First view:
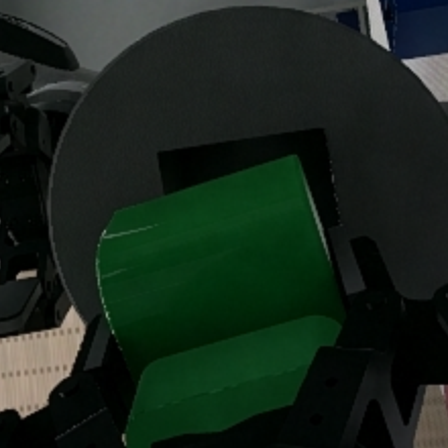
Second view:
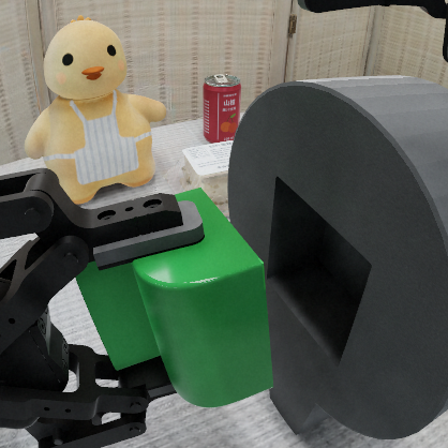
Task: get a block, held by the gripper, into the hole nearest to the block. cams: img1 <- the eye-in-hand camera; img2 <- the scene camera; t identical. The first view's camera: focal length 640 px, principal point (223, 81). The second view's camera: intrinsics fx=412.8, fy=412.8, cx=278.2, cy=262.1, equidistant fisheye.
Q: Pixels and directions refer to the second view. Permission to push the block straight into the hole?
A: No. Tilt the block's rear end 5° toward the camera, pivoting on its leading end. Roll it 9° clockwise, as seen from its rear end. Move the block 6.1 mm down in the image. Then slide it straight in.
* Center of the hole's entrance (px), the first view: (253, 222)
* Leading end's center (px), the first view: (235, 270)
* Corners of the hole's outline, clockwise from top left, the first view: (156, 151), (324, 126), (351, 293), (185, 311)
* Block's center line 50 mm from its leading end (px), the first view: (228, 361)
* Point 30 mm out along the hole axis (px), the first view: (246, 251)
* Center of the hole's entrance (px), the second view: (308, 273)
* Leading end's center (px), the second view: (234, 285)
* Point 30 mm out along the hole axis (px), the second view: (247, 296)
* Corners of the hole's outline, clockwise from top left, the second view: (276, 174), (372, 264), (337, 368), (266, 279)
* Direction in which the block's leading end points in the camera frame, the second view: [0.89, -0.30, 0.35]
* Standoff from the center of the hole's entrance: 33.7 mm
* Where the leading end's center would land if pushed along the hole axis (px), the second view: (303, 260)
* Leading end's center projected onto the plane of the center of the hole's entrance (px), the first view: (244, 234)
